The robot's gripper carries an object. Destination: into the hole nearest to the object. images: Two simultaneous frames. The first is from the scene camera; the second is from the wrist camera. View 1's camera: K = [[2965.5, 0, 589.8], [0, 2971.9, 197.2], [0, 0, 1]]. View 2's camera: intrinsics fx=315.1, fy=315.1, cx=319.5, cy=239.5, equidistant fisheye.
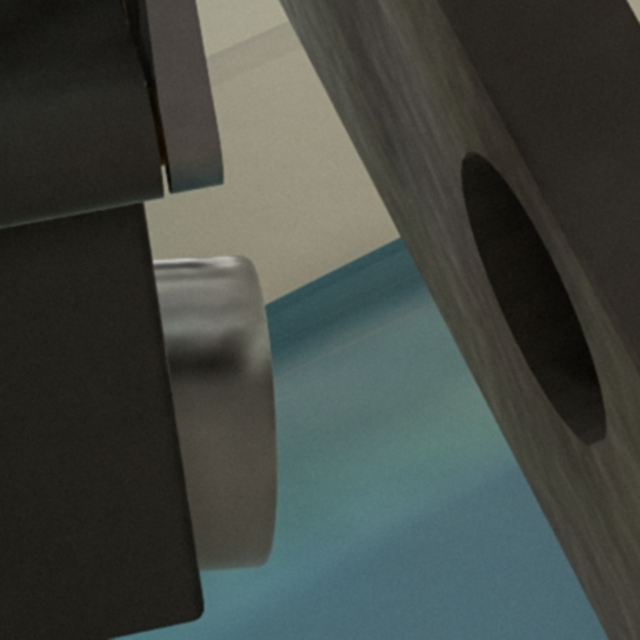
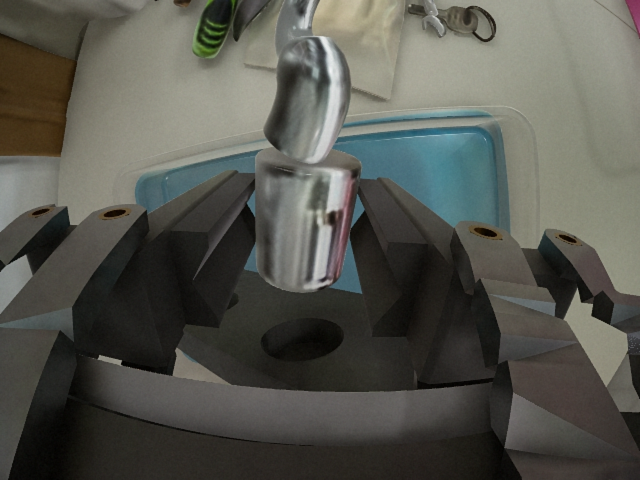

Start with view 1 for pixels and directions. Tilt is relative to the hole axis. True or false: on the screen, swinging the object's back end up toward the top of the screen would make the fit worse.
True
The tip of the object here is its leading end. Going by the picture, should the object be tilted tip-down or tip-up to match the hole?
tip-up
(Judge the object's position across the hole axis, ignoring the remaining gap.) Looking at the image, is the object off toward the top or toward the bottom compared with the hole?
It's off toward the top of the image.
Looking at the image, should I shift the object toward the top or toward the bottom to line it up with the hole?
Shift it toward the bottom of the image.
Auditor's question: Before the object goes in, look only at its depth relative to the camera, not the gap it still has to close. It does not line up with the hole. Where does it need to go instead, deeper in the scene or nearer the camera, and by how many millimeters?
Nearer the camera, 2 mm
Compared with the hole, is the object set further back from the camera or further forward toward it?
Further back
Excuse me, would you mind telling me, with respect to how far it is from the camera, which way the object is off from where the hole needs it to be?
Too far from the camera
